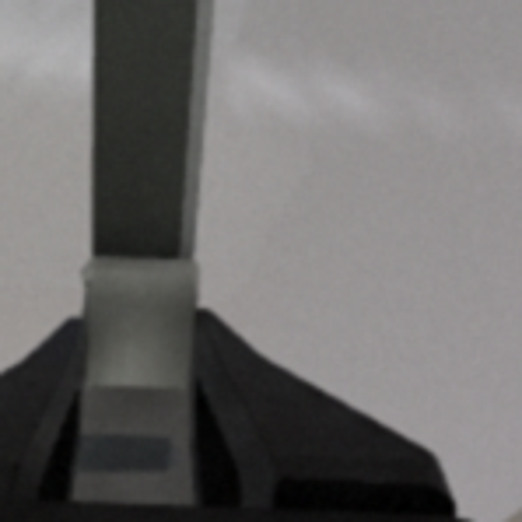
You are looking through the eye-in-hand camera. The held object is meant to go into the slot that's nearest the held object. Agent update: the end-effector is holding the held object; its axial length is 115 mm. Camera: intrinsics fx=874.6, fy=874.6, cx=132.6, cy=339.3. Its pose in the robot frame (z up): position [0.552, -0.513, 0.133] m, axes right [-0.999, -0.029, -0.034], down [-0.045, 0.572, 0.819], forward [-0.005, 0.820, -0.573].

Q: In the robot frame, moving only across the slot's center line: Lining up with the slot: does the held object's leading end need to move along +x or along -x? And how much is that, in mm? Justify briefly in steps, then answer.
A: Move right ≈ -2.4 mm, along [-1.00, 0.00, 0.01]
Move farther from the camera ≈ -0.1 mm, along [-0.01, 0.00, -1.00]
x: -2.4 × -1.0 + -0.1 × -0.01 = 2.4 mm
So: +x, 2.4 mm
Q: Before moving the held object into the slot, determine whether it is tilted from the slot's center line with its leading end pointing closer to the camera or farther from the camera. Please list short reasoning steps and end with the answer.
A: If it were straight, the held object would be seen about 32° from end-on
It's seen about 52° from end-on
Its rear end leans 52 - 32 = 20° farther from the camera, so its leading end points closer to the camera
So: Closer
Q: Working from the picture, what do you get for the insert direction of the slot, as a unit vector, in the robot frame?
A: [0.00, 1.00, 0.00]
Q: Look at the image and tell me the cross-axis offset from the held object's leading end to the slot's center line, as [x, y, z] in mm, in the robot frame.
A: [2.5, 0.0, 0.1]
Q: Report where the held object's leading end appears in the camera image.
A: x=138, y=385
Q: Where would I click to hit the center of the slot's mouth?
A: x=122, y=454
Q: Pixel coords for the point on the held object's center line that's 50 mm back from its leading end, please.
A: x=148, y=147
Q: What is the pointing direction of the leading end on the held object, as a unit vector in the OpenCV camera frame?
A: [-0.03, 0.82, 0.57]
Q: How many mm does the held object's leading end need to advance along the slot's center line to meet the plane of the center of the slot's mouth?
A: 29.6 mm
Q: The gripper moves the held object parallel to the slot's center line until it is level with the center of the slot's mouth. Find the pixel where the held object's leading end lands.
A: x=133, y=454
